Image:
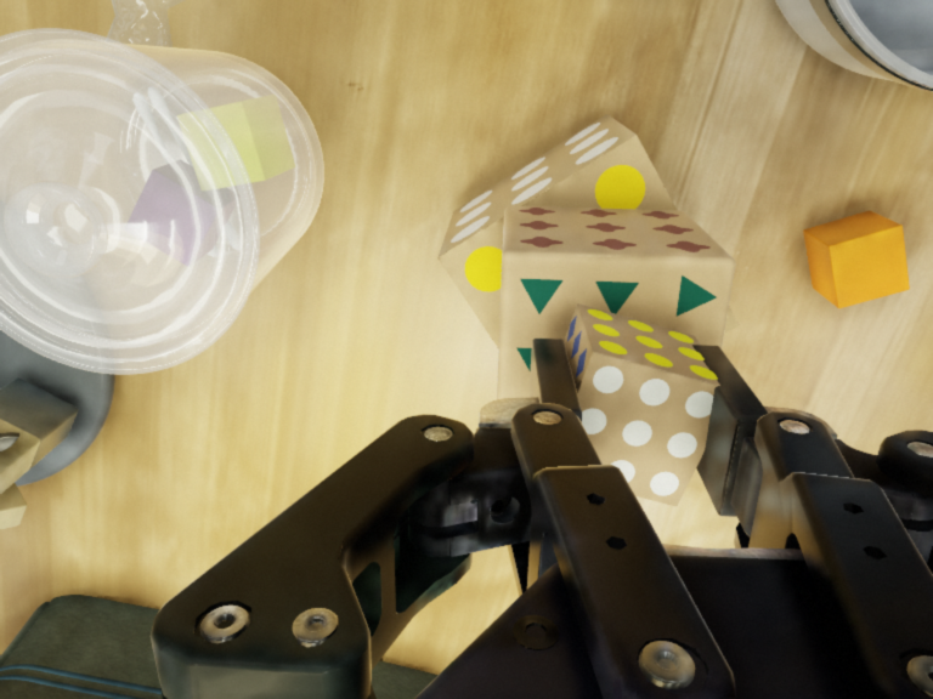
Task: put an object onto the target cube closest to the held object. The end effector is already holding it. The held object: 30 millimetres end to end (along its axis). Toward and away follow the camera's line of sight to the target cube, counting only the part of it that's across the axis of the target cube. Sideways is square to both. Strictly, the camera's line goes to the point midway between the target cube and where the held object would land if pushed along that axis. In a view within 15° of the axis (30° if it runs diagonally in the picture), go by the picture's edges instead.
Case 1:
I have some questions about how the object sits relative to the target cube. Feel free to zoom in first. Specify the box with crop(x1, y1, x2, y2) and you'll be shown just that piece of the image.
crop(380, 170, 810, 600)
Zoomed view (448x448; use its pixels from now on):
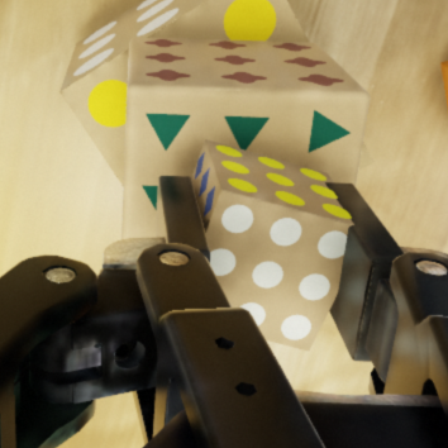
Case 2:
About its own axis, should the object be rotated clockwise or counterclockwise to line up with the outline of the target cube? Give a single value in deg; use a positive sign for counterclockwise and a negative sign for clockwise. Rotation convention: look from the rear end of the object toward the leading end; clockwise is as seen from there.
+14
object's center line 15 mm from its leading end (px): (254, 241)
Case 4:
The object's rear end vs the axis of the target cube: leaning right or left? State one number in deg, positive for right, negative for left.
+1
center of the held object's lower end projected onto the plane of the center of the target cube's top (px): (243, 208)
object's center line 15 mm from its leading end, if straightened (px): (253, 241)
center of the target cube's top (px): (238, 200)
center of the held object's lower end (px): (244, 212)
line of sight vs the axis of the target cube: 25°
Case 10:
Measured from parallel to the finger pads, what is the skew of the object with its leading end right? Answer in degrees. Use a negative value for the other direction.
0
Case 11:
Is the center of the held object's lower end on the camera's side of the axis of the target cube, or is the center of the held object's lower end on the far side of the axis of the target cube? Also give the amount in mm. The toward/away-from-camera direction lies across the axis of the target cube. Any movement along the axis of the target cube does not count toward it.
2 mm to the far side
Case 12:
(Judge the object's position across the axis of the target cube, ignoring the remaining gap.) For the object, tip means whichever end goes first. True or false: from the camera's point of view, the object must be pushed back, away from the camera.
False
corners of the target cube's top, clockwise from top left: (128, 85), (373, 93), (337, 303), (120, 294)
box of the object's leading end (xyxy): [164, 138, 328, 281]
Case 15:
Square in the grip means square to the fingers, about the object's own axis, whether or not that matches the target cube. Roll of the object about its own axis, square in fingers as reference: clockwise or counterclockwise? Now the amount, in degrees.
14° clockwise
